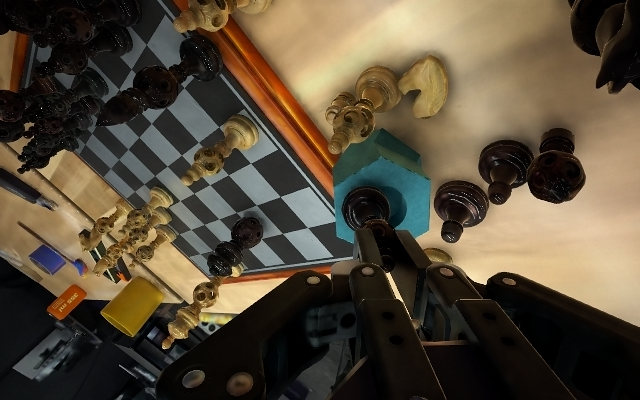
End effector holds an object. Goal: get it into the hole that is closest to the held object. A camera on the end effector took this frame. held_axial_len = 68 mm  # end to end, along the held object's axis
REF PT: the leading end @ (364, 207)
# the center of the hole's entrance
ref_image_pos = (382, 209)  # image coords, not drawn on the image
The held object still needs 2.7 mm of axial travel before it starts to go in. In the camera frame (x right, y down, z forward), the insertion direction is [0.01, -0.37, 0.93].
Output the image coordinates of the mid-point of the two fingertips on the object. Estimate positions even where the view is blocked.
(380, 248)

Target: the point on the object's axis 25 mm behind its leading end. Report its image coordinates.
(370, 225)

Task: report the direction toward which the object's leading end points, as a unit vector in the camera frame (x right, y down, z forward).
[-0.01, -0.36, 0.93]

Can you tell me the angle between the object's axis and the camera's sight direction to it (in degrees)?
23.3

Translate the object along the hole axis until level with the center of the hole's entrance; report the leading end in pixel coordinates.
(364, 205)

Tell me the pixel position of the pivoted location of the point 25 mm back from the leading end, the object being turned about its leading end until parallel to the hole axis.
(369, 226)

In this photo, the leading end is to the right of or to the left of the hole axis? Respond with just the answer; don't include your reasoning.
Left

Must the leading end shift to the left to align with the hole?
No

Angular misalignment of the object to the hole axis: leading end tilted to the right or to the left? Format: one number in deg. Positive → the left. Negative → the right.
+1.7

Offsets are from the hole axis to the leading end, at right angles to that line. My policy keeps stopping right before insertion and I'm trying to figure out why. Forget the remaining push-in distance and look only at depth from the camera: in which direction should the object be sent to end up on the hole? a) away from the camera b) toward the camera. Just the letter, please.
a

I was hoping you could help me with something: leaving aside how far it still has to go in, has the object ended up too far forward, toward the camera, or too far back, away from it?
forward

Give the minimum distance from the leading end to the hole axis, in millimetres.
11.1
